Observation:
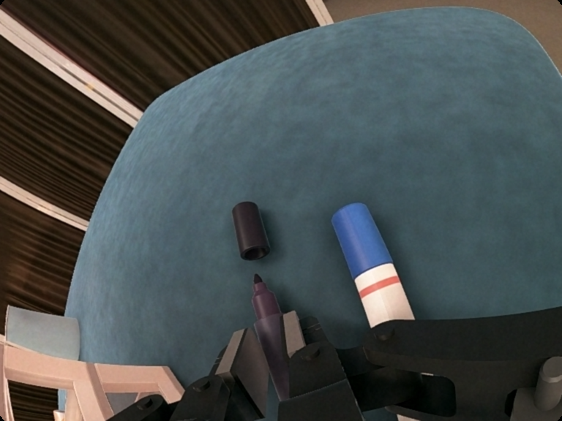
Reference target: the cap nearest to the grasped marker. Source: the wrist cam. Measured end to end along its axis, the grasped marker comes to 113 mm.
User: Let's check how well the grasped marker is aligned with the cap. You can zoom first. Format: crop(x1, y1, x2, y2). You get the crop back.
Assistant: crop(190, 220, 290, 320)
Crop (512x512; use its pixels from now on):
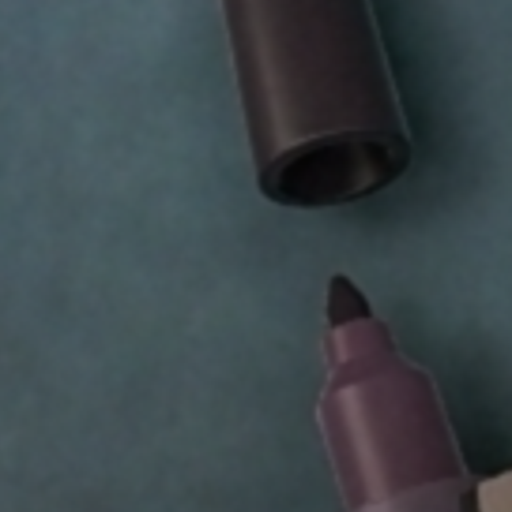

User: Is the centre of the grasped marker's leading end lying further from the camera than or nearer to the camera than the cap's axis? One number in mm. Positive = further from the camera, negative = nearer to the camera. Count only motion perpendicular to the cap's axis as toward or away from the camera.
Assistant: -3

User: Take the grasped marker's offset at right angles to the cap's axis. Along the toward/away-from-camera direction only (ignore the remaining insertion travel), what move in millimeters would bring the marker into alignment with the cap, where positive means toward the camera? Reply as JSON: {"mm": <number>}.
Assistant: {"mm": -3}

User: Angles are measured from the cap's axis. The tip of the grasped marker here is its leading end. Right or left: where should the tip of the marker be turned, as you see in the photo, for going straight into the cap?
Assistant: right

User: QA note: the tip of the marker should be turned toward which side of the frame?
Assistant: Right
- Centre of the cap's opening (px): x=336, y=172
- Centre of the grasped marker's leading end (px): x=336, y=276
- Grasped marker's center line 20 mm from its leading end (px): x=394, y=455
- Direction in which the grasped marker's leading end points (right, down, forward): [-0.32, -0.74, 0.59]
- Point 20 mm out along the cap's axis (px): x=380, y=339
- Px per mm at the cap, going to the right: 9.1
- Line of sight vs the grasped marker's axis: 66.2 deg
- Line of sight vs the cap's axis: 63.5 deg
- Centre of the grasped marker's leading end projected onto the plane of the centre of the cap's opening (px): x=308, y=164
